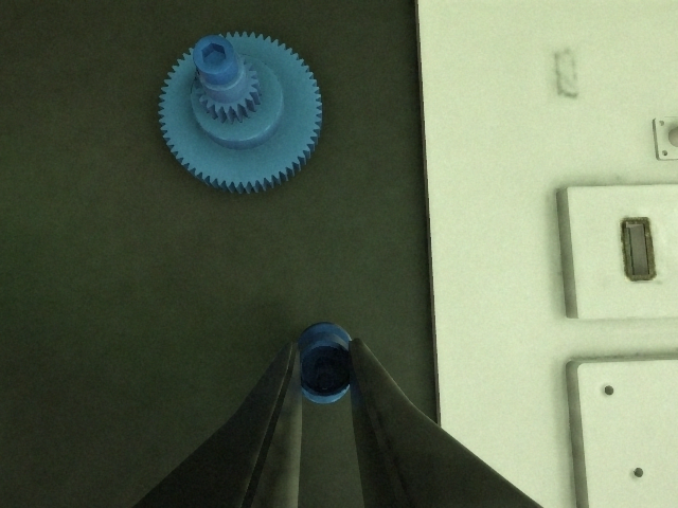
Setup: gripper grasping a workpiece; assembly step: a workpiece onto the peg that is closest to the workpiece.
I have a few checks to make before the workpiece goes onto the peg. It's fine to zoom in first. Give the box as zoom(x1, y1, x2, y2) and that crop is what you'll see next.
zoom(250, 230, 460, 440)
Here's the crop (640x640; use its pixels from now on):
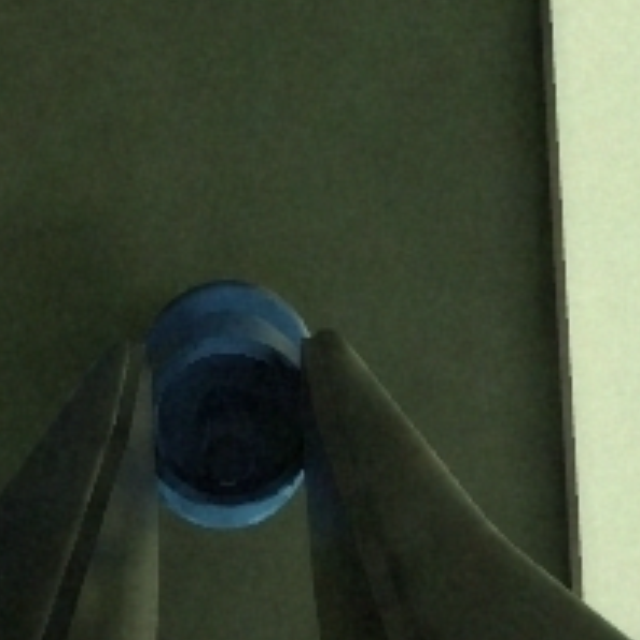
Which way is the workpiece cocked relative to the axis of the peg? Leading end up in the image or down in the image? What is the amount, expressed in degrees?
Up, 13°
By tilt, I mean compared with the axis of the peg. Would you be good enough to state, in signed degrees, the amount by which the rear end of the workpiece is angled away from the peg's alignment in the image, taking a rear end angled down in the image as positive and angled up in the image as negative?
+13°
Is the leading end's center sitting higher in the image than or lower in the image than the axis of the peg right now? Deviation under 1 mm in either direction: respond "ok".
Higher
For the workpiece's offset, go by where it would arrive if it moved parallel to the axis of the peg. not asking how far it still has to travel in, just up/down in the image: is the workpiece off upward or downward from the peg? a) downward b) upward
b
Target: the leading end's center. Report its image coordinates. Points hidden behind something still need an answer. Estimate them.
[227, 362]
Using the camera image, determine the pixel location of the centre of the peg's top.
[225, 441]
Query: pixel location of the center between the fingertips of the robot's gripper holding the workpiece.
[219, 372]
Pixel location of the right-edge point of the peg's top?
[311, 441]
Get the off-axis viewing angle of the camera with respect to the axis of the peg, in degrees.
8°
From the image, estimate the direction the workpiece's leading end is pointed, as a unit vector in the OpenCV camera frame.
[-0.03, -0.12, 0.99]
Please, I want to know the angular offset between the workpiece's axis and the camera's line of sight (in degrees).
18°
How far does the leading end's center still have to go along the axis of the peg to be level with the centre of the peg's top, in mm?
Hard to tell from nearly end-on: roughly 8 to 23 mm. A side view would settle it.
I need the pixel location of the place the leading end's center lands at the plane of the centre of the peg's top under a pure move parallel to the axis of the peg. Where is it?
[225, 347]
